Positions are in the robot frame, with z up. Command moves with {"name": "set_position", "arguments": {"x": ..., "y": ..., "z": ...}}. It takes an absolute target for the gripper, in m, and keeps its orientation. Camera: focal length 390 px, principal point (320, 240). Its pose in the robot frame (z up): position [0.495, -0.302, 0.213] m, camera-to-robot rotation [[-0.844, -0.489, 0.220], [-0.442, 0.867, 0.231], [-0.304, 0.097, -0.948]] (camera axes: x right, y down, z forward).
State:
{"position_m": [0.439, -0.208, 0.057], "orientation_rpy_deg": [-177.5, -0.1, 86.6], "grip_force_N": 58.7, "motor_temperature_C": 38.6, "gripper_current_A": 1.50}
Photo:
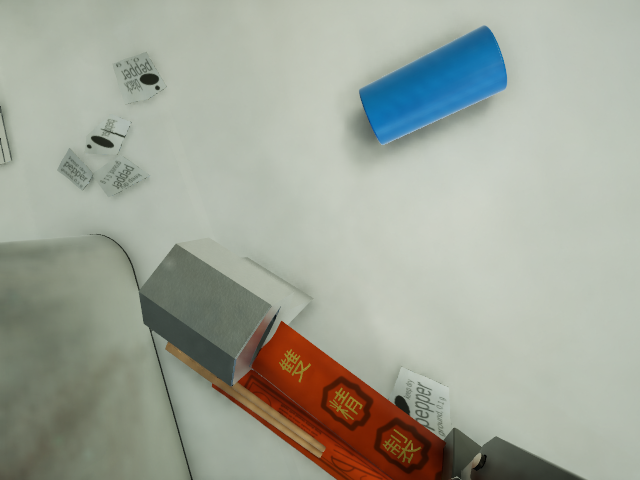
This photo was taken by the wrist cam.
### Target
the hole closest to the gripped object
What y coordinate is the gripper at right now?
-0.208 m
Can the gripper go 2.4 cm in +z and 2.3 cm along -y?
{"name": "set_position", "arguments": {"x": 0.439, "y": -0.231, "z": 0.081}}
